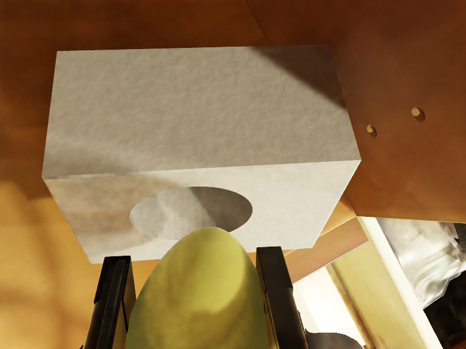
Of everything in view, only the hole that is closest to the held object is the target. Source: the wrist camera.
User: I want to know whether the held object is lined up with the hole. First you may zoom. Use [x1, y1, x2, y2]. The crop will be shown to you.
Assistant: [90, 89, 350, 349]
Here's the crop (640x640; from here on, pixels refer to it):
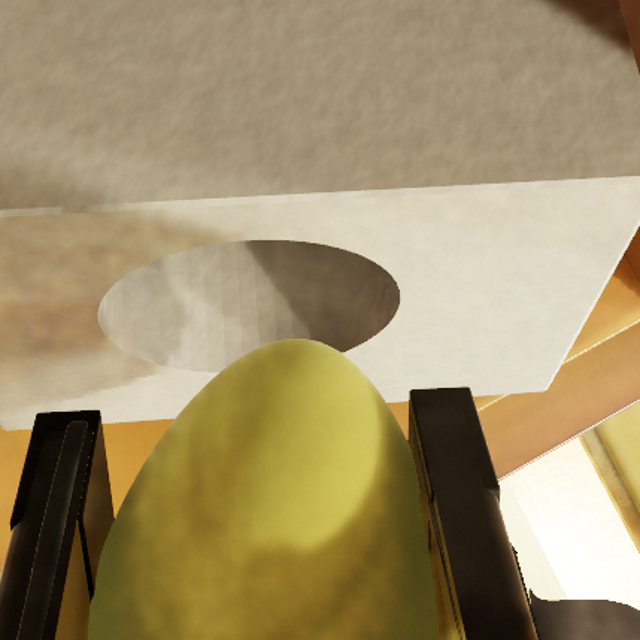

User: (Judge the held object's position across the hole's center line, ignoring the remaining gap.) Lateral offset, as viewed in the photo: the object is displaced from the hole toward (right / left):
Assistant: Right

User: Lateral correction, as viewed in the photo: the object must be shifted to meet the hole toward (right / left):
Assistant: Left

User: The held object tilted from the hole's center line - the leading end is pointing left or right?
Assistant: Right

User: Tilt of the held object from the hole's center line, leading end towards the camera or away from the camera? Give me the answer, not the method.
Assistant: Away

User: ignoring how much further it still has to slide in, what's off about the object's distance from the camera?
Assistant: it's too close
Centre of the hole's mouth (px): (251, 313)
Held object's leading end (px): (304, 346)
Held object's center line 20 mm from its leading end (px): (283, 510)
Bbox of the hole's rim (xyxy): [98, 239, 400, 372]
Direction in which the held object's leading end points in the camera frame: [0.09, -0.82, 0.56]
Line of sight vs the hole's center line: 64°
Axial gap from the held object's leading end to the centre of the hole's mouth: 8.8 mm
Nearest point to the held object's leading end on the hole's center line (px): (255, 377)
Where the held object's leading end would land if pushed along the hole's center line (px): (298, 280)
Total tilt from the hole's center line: 12°
